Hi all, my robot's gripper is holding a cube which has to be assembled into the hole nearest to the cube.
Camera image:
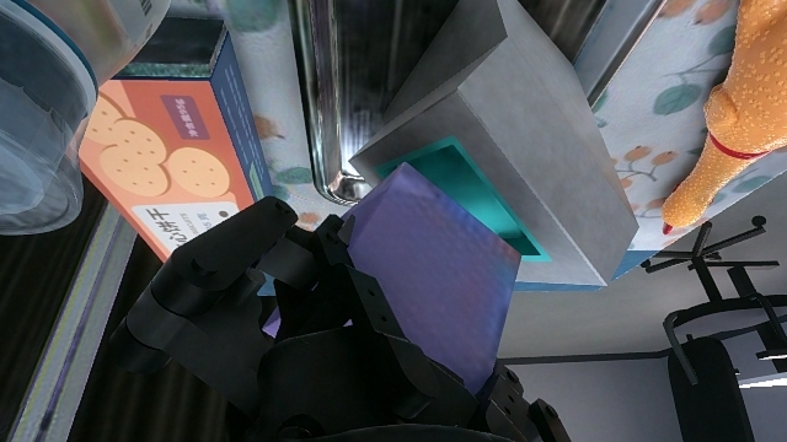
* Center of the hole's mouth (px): (452, 209)
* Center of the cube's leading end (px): (420, 236)
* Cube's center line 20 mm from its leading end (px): (405, 266)
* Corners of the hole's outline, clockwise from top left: (380, 172), (448, 138), (541, 255), (455, 257)
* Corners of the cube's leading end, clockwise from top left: (399, 154), (523, 254), (435, 294), (335, 221)
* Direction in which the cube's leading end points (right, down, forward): [0.38, -0.69, 0.61]
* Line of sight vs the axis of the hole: 60°
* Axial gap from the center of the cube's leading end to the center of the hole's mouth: 25.7 mm
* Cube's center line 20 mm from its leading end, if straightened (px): (395, 265)
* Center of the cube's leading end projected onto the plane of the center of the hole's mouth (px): (448, 201)
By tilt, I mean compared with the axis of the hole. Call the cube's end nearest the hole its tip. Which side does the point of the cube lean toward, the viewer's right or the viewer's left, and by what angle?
The viewer's left, 11°
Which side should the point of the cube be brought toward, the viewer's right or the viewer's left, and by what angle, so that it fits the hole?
The viewer's right, 11°
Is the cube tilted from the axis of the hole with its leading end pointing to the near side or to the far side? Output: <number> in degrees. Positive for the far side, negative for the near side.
+14
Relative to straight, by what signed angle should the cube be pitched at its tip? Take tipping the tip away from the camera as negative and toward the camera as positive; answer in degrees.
+14°
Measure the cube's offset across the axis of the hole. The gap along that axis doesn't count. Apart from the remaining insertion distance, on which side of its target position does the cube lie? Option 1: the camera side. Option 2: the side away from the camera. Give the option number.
1
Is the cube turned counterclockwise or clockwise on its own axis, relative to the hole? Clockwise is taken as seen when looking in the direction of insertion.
Counterclockwise
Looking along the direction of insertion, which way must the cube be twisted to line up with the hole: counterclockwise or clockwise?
clockwise
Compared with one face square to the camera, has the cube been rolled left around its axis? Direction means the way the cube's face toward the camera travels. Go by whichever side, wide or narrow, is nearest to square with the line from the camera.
No
